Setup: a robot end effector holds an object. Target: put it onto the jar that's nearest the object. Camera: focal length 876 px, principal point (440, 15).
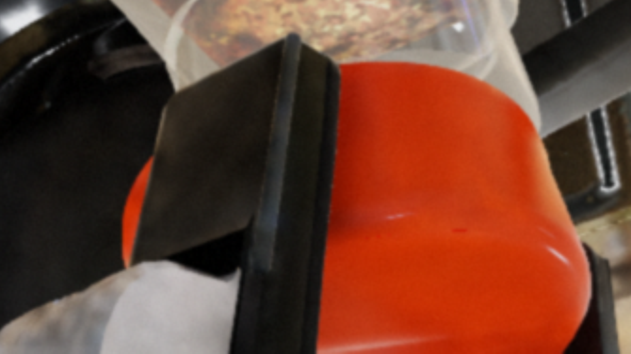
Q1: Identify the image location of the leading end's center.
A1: (344, 211)

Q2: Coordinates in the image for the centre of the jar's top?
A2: (370, 166)

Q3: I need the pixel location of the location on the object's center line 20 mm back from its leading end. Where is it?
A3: (372, 345)

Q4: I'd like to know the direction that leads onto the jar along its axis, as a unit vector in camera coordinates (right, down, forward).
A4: [-0.25, -0.74, 0.63]

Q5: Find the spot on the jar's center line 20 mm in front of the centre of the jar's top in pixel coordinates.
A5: (401, 299)

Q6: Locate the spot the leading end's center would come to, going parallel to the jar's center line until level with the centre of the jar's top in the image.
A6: (337, 174)

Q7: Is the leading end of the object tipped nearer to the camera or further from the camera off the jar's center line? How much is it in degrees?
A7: further, 8°

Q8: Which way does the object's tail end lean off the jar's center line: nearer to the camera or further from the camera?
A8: nearer

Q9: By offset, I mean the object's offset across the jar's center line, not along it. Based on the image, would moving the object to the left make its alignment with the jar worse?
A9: Yes

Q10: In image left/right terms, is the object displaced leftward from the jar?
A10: Yes
